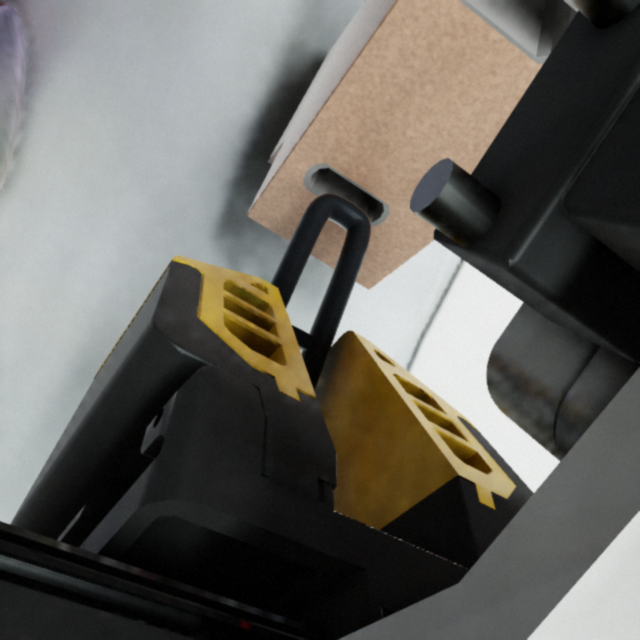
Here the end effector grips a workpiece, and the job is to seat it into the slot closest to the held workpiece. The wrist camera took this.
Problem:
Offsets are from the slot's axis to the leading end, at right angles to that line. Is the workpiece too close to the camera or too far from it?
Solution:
Too close

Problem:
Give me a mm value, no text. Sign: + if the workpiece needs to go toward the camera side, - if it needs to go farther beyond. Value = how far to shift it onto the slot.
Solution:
-1.8

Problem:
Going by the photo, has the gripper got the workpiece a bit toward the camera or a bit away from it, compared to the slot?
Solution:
A bit toward the camera, 1.8 mm.

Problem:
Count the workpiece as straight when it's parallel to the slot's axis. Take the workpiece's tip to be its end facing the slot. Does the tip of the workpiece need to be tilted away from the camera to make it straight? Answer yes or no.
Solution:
yes

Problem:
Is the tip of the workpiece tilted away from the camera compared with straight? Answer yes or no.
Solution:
no

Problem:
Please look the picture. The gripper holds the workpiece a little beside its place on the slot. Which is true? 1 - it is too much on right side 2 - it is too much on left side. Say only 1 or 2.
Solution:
1
